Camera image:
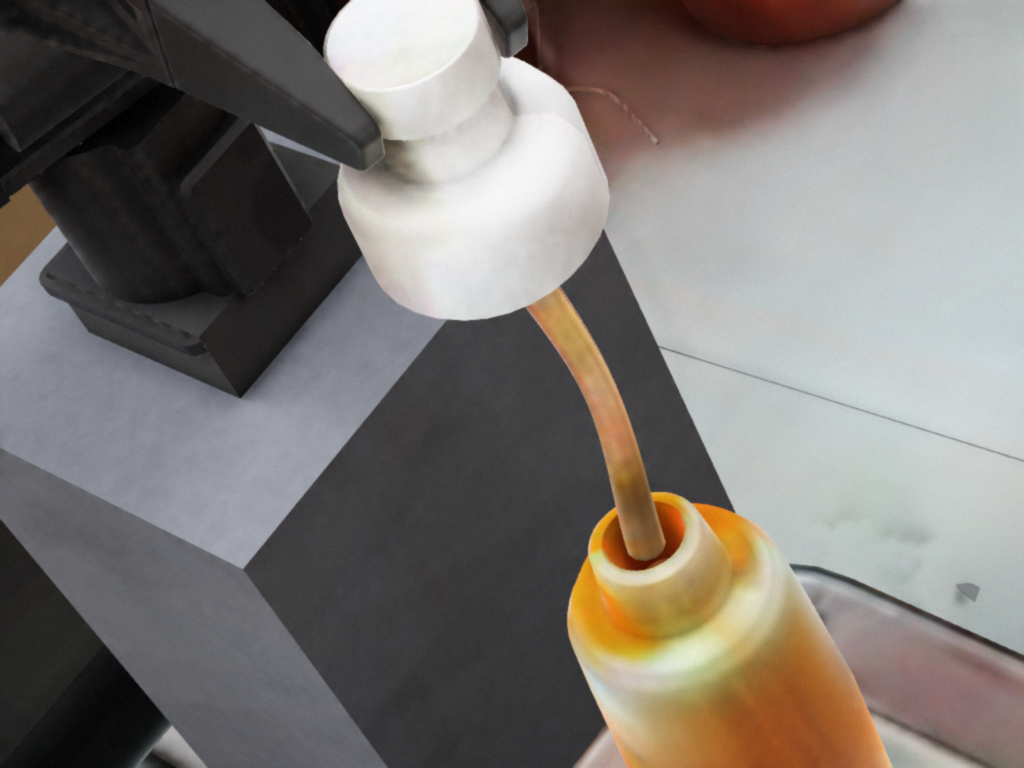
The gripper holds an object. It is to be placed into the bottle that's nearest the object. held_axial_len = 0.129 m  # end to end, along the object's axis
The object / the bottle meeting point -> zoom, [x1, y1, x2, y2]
[510, 440, 730, 660]
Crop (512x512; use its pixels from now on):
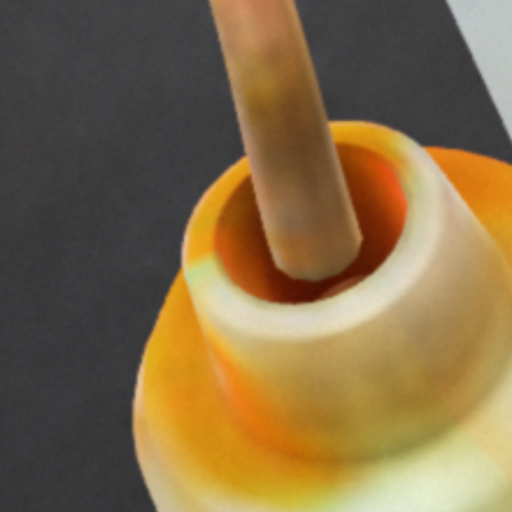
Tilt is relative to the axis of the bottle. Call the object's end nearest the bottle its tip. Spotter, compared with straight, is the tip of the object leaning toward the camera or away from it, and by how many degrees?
Away from the camera, 4°
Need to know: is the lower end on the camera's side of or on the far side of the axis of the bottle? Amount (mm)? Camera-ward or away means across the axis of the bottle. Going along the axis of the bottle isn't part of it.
Camera's side, 2.6 mm
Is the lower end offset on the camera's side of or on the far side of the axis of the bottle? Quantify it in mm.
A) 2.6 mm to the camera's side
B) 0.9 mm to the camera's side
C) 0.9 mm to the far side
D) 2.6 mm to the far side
A
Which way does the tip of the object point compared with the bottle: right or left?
Left
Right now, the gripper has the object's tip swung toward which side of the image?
Left
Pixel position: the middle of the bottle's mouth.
(311, 225)
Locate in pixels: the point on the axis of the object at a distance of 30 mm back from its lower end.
(217, 21)
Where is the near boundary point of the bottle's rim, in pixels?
(346, 293)
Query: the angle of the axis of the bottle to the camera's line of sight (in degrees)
40°
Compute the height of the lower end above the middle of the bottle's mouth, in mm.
0.2 mm
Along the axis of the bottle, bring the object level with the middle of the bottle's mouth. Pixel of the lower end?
(319, 250)
